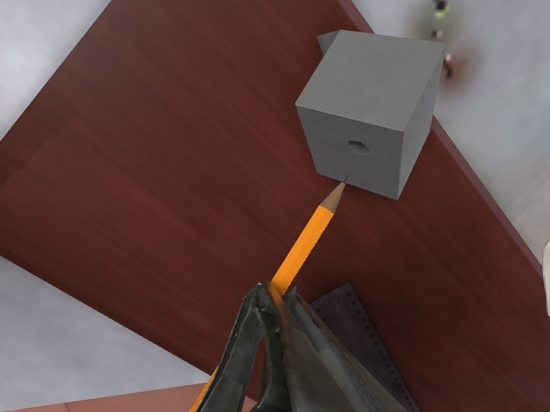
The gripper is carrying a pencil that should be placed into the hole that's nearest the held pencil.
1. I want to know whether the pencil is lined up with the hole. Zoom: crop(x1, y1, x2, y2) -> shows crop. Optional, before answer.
crop(280, 120, 410, 250)
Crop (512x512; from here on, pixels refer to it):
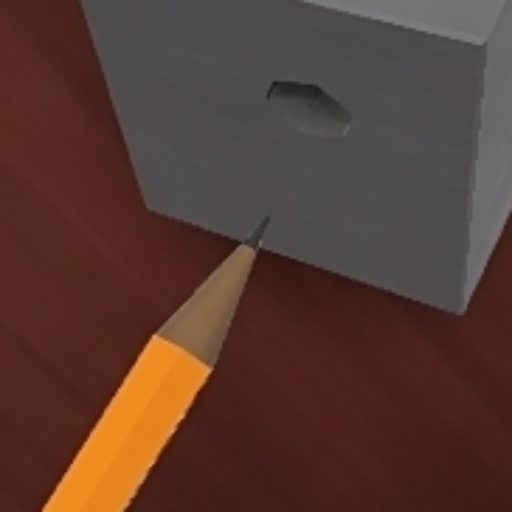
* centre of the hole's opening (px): [307, 109]
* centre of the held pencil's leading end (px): [269, 216]
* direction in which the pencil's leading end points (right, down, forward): [0.54, -0.84, 0.05]
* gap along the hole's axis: 11.9 mm
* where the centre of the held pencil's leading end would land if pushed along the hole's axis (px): [316, 125]
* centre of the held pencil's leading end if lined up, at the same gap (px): [259, 201]
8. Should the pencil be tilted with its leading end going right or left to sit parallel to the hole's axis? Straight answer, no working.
left
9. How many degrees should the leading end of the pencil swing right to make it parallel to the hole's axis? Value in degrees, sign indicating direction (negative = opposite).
-4.4
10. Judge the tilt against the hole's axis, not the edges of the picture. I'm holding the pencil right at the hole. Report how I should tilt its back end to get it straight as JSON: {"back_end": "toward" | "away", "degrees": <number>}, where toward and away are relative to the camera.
{"back_end": "toward", "degrees": 11.8}
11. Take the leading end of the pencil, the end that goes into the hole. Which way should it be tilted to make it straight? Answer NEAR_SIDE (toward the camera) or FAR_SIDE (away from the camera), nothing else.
FAR_SIDE
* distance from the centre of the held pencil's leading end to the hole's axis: 2.6 mm
